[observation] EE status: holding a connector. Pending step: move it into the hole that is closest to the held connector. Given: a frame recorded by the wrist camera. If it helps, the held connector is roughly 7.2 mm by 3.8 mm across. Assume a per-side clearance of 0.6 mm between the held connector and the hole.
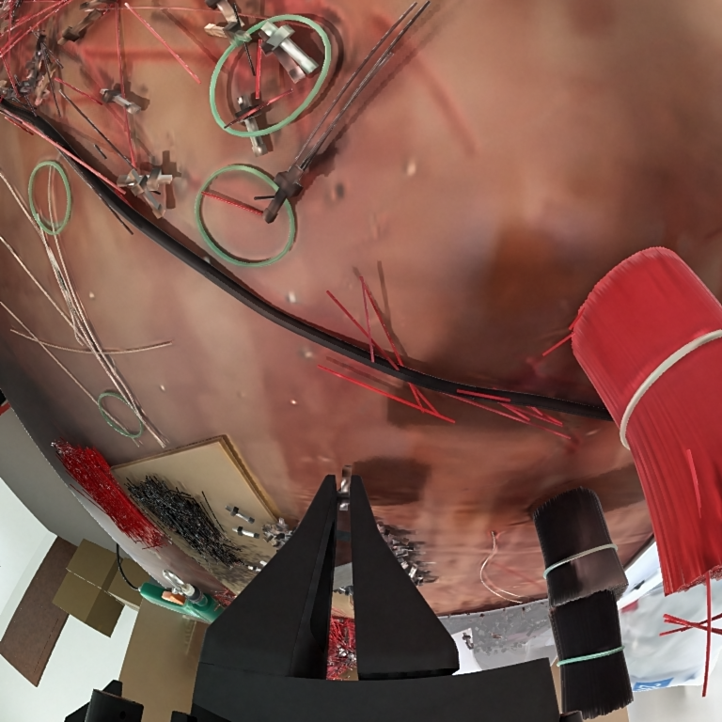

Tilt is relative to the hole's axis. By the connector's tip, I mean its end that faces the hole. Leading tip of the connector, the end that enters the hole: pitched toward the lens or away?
Toward the lens
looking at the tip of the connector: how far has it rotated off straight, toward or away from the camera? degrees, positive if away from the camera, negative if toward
-18°
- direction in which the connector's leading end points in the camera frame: [-0.09, 0.95, 0.29]
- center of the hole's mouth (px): (340, 535)
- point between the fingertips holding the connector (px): (344, 484)
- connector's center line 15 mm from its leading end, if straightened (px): (346, 487)
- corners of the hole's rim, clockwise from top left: (332, 529), (351, 532), (349, 542), (330, 538)
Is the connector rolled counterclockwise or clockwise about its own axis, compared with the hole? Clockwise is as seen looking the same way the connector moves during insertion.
counterclockwise
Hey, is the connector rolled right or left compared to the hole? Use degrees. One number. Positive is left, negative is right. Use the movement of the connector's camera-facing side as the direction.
-6
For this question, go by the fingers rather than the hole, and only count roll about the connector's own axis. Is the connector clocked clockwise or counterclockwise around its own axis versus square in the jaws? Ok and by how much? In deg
0°
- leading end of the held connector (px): (343, 509)
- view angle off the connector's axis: 50°
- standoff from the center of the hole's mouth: 23 mm
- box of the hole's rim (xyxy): [330, 529, 351, 542]
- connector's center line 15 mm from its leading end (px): (346, 478)
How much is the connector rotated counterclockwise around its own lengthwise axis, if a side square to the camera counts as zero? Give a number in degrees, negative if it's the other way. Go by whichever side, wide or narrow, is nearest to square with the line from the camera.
1
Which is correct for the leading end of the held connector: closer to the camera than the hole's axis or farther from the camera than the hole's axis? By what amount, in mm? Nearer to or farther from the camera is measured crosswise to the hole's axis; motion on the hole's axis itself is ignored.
0 mm
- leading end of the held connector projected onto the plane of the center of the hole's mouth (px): (340, 535)
